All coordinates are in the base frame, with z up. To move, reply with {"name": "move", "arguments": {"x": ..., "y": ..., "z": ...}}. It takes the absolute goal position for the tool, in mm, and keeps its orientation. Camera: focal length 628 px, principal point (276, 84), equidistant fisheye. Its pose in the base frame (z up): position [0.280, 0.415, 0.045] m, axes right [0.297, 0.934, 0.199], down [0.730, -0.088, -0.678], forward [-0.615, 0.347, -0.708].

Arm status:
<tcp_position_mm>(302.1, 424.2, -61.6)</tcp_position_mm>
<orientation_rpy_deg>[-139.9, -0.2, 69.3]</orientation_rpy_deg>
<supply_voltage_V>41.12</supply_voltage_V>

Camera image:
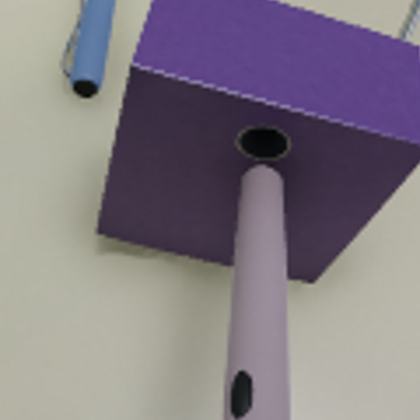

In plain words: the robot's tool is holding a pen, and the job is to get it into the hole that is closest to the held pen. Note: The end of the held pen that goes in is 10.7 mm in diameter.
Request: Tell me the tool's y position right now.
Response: 424.2
